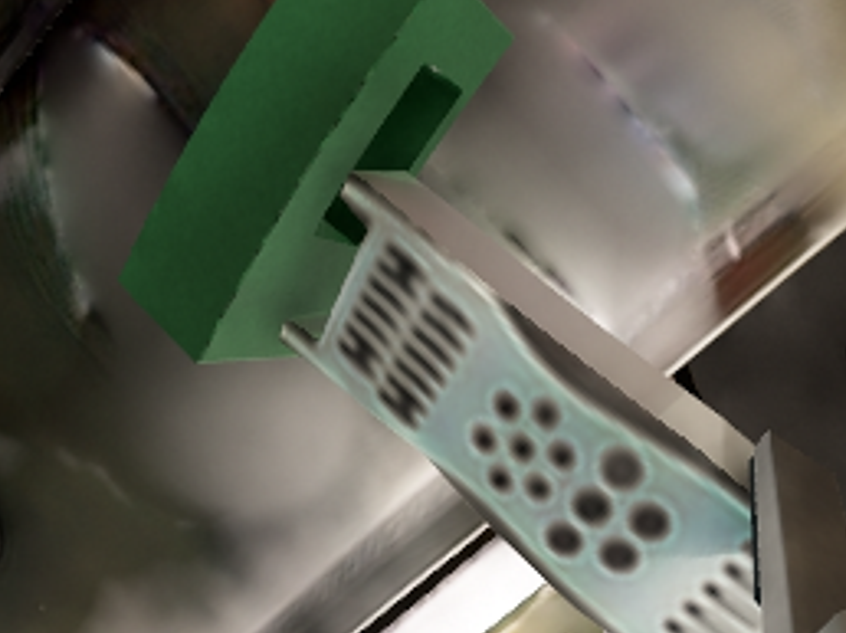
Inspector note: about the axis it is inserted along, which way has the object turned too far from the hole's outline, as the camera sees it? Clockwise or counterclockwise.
counterclockwise

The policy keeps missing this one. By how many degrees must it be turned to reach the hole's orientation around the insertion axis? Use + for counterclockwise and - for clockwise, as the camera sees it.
-15°

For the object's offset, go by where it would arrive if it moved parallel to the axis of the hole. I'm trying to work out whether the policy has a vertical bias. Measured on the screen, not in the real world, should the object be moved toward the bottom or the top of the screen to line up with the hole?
Top

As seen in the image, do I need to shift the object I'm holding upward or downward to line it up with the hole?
upward

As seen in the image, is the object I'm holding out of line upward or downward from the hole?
downward
